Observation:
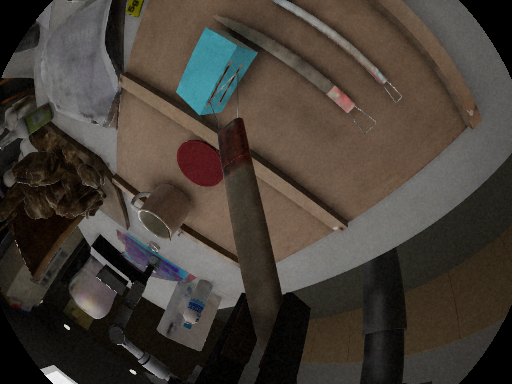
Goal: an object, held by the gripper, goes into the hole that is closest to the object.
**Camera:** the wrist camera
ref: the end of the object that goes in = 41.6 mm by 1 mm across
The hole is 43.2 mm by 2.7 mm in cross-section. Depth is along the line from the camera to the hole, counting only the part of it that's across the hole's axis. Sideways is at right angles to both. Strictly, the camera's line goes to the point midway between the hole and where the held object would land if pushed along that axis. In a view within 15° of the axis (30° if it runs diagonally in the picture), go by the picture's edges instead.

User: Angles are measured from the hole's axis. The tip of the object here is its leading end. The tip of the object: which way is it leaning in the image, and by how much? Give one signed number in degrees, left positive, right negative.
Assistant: -25°
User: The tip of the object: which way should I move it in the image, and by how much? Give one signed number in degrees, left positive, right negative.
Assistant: 25°
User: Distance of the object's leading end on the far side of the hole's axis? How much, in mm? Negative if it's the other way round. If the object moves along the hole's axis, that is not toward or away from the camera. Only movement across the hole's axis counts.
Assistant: -3.0
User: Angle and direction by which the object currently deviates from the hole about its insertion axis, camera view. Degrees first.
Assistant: 5° clockwise
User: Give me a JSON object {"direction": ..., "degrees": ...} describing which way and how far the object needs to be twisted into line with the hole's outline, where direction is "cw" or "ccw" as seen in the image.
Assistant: {"direction": "ccw", "degrees": 5}
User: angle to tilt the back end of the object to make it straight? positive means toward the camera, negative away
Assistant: -22°
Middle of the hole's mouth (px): [218, 84]
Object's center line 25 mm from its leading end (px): [225, 105]
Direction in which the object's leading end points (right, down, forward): [-0.21, -0.94, 0.27]
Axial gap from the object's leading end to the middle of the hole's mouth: 7.1 mm
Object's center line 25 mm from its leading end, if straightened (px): [240, 102]
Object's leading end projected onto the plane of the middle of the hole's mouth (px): [217, 82]
